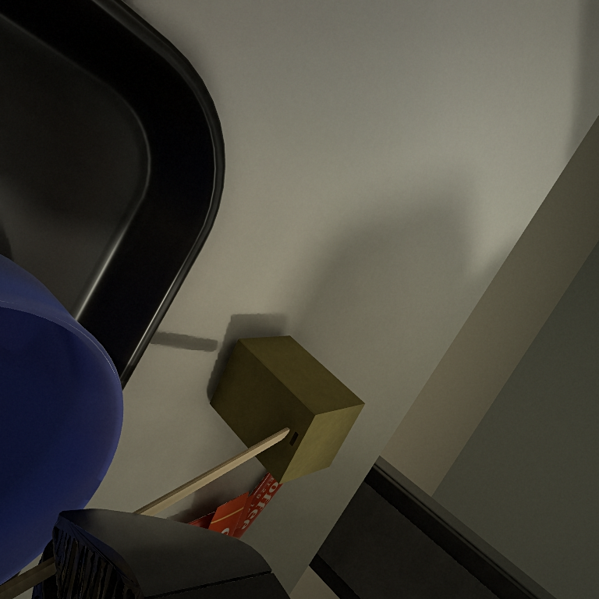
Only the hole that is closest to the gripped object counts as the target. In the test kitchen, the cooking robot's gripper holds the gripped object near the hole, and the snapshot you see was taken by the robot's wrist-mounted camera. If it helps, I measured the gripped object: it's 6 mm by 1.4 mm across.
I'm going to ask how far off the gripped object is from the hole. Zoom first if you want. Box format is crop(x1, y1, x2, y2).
crop(210, 390, 310, 490)
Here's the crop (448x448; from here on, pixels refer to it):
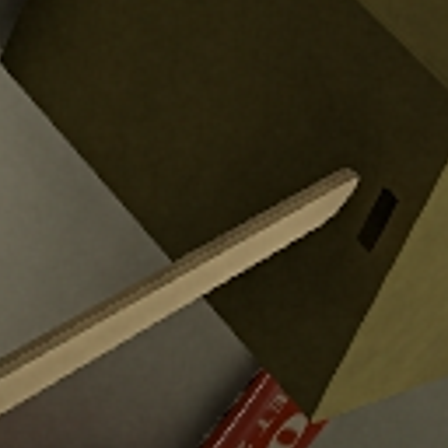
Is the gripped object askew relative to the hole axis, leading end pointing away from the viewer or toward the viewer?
Away
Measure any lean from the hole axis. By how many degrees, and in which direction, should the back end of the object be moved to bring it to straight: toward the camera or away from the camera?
16°, away from the camera
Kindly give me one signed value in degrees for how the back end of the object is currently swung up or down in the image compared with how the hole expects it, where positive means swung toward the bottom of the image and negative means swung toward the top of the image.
+7°
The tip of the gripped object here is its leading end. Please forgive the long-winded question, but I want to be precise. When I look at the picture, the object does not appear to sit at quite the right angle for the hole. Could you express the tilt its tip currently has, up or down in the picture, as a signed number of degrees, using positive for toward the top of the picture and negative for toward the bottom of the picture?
+7°
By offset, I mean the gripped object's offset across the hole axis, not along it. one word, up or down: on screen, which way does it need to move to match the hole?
down
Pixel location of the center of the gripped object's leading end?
[345, 189]
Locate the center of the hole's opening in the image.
[377, 219]
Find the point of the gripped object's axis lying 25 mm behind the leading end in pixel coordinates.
[219, 261]
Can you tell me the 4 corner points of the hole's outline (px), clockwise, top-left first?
[384, 184], [399, 199], [369, 255], [355, 239]
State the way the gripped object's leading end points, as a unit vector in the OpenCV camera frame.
[0.40, -0.02, 0.92]
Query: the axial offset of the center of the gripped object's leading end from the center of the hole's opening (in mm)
2
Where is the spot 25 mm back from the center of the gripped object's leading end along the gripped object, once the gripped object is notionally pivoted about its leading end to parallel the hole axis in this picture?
[147, 239]
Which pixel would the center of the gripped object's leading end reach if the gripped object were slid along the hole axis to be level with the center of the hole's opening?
[360, 185]
